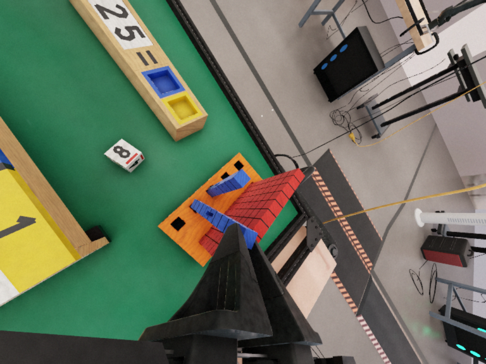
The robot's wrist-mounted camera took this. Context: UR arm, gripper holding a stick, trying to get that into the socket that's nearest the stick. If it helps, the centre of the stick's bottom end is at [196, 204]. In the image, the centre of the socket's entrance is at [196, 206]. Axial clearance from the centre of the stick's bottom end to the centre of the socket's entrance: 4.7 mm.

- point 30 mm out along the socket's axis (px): [199, 206]
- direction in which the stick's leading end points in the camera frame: [-0.56, -0.07, 0.83]
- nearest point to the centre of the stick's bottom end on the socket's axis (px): [196, 206]
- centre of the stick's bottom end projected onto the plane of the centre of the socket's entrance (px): [196, 204]
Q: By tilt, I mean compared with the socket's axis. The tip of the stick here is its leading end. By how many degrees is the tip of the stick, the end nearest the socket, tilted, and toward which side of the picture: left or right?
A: 9° to the left
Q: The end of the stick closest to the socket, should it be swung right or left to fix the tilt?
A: It should be swung right.
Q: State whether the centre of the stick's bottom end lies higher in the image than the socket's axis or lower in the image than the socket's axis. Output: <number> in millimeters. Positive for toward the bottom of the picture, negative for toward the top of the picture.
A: -2.9
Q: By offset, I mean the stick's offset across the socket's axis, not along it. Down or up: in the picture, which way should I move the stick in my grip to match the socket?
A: down
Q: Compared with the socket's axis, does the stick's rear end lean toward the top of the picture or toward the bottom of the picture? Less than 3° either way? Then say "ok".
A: down
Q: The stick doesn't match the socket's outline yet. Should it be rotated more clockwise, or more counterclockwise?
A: It should be rotated more clockwise.
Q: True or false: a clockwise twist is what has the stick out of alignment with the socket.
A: False
